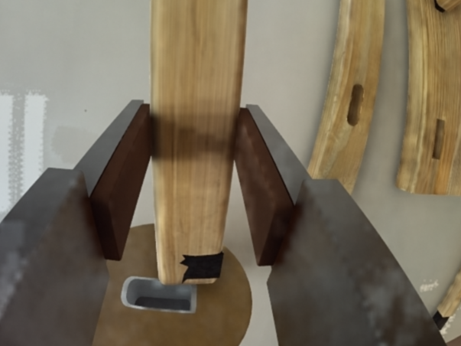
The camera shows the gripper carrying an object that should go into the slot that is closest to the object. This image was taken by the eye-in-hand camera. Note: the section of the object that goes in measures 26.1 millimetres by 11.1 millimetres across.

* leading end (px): (187, 276)
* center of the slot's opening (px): (158, 294)
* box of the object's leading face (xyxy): [159, 267, 216, 286]
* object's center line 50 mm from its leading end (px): (191, 185)
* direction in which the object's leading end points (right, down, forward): [-0.04, 0.91, 0.41]
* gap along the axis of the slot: 7.4 mm
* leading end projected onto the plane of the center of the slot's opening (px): (187, 283)

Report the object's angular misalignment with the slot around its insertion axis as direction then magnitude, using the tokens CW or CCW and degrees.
CCW 7

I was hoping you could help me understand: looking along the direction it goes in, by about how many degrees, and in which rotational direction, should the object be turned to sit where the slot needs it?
7° clockwise

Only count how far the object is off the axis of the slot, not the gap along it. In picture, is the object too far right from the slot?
Yes

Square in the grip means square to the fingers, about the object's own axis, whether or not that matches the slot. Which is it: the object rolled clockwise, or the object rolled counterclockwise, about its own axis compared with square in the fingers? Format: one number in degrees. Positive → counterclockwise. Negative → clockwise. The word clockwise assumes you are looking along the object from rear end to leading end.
6

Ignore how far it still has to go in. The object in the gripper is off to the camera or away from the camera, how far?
Away from the camera, 5.0 mm.

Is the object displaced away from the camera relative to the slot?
Yes

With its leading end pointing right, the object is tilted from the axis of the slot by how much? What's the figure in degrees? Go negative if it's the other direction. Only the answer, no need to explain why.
-1

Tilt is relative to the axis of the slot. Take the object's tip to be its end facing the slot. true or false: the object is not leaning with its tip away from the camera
true

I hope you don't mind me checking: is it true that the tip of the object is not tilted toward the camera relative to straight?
No
